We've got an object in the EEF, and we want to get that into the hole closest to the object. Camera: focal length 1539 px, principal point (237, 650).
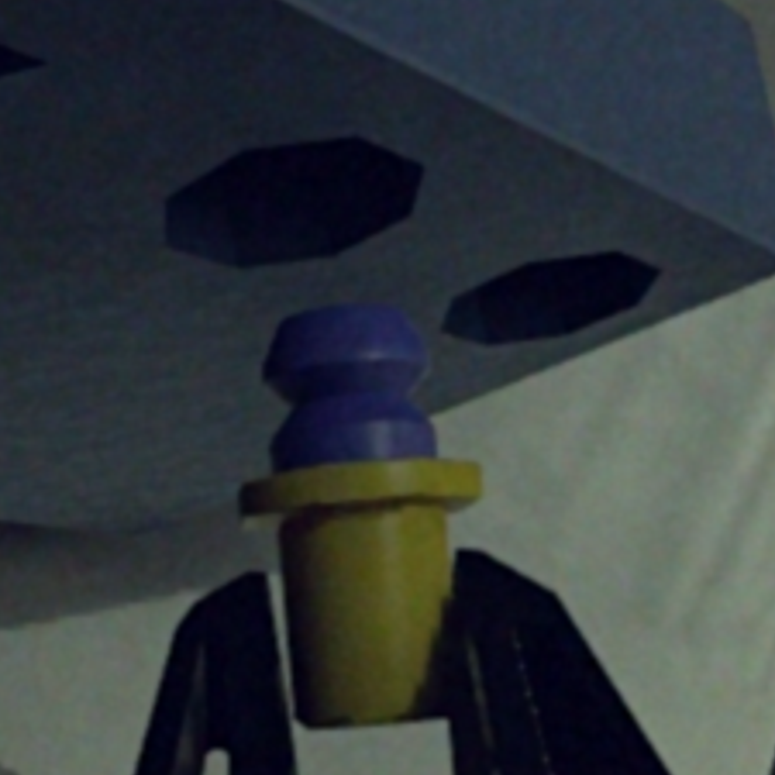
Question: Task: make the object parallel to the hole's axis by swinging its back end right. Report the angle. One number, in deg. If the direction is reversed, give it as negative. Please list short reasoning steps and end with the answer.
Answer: Leading end at (341, 319)
30 mm back along its center line: (374, 687)
If it were straight, that would be at (402, 680)
The difference has a component of 29.0 px left
At about 12.67 px/mm, that's 29.0 / 12.67 = 2.3 mm
Its back end leans asin(2.3 / 30) = 4° that way, so its leading end points right
Final answer: 4
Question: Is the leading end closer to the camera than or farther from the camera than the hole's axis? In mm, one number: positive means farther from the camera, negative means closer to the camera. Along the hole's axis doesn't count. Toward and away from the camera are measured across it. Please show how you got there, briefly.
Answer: Leading end at (341, 319), hole at (292, 207)
Gap along the axis ≈ 7.2 mm
Pushed straight in, it lands at (327, 237)
Its miss has a component of 35.9 px farther from the camera
Scale that way ≈ 5.48 px/mm
Offset = 35.9 / 5.48 = 6.6 mm
Final answer: 6.6
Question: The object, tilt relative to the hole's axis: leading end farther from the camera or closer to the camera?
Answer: closer
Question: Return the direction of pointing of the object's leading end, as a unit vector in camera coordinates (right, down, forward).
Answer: [-0.09, -1.00, 0.03]
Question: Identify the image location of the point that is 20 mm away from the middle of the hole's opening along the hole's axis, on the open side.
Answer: (332, 451)
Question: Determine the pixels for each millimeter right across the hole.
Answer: 12.9
